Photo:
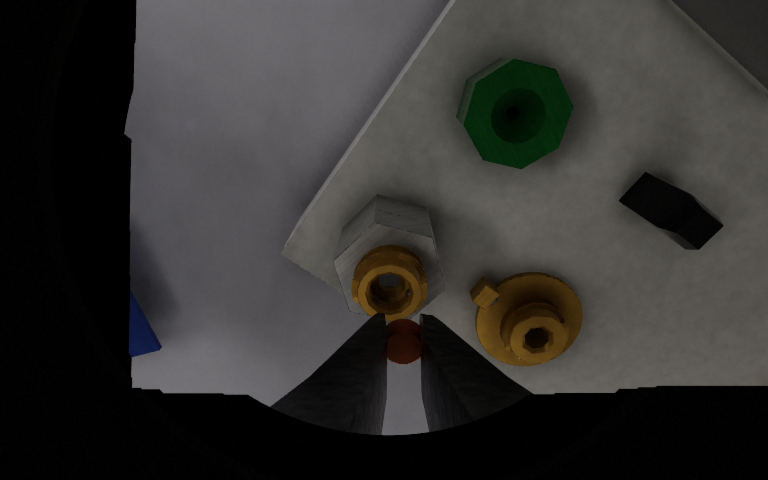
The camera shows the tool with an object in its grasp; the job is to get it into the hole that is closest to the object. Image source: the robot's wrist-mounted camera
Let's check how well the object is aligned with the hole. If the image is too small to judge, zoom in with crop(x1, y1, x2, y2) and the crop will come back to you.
crop(330, 260, 460, 390)
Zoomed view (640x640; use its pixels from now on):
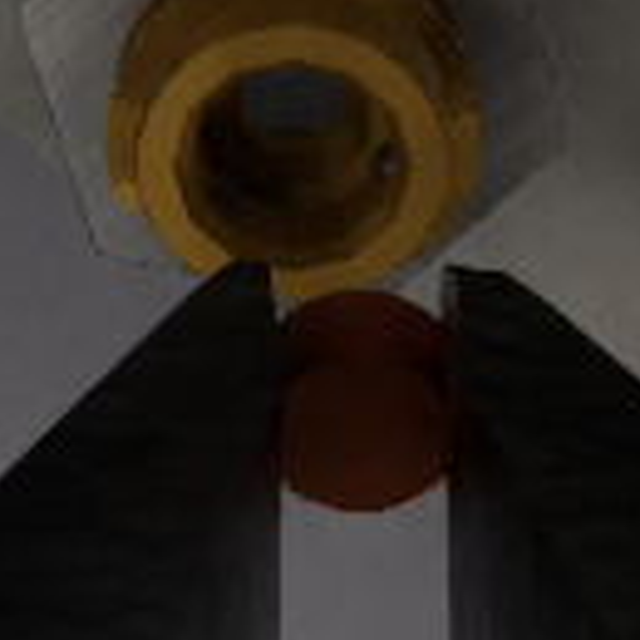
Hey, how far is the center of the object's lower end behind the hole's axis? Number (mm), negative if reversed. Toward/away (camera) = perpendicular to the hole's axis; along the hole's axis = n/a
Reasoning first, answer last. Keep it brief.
Leading end at (358, 368), hole at (292, 167)
Gap along the axis ≈ 14.5 mm
Pushed straight in, it lands at (354, 243)
Its miss has a component of 75.8 px away from the viewer
Scale that way ≈ 13.99 px/mm
Offset = 75.8 / 13.99 = 5.4 mm
Final answer: 5.4
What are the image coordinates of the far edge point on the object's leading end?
(358, 457)
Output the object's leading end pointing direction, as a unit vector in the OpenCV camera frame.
[0.01, -0.35, 0.94]
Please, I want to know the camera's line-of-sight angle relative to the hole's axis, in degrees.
28
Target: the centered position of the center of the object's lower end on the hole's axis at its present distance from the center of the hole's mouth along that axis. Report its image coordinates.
(290, 287)
